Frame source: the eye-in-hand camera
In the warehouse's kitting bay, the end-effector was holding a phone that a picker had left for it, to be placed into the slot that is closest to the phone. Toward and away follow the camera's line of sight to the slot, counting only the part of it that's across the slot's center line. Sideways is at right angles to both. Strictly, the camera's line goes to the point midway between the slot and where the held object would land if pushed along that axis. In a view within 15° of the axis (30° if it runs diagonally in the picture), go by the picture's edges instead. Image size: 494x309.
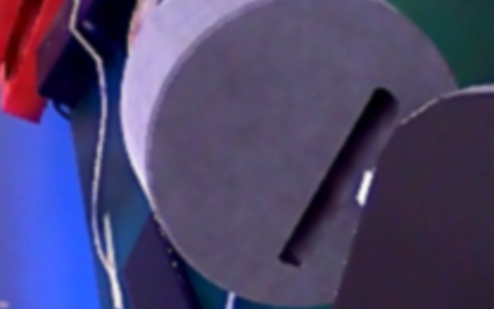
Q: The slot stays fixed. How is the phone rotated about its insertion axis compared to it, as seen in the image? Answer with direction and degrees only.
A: counterclockwise 15 degrees
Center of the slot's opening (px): (337, 185)
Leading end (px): (368, 185)
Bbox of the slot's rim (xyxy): [275, 83, 404, 268]
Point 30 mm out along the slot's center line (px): (377, 235)
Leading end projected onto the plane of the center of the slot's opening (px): (354, 169)
